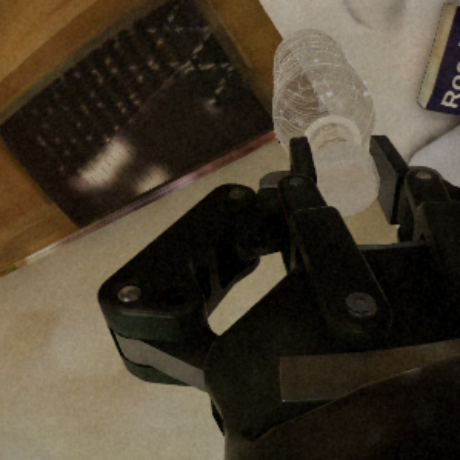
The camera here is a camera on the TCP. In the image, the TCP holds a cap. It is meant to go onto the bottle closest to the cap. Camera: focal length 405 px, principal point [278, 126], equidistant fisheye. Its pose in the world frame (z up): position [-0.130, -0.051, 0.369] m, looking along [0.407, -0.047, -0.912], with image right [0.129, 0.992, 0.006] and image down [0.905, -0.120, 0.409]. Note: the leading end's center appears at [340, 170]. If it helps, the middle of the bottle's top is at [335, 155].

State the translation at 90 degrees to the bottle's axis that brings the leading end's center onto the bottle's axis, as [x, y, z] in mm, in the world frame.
[11.5, 1.7, 0.0]

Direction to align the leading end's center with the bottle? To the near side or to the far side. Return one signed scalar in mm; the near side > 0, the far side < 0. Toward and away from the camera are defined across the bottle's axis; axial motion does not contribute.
-11.6

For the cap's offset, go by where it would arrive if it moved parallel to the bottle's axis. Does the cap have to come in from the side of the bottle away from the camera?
No

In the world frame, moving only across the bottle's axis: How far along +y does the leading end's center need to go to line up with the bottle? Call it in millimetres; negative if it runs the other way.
1.7

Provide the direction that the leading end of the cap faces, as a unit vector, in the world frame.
[-0.10, 0.00, -0.99]

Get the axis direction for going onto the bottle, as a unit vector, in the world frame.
[0.00, 0.00, -1.00]
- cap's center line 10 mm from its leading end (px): [343, 185]
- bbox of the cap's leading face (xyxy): [305, 140, 374, 197]
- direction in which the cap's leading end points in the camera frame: [-0.02, -0.50, 0.87]
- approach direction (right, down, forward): [-0.01, -0.41, 0.91]
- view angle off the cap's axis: 37°
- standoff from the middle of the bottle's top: 34.1 mm
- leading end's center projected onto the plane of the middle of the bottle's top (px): [330, 135]
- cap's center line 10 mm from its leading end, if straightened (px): [343, 183]
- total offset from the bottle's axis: 11.6 mm
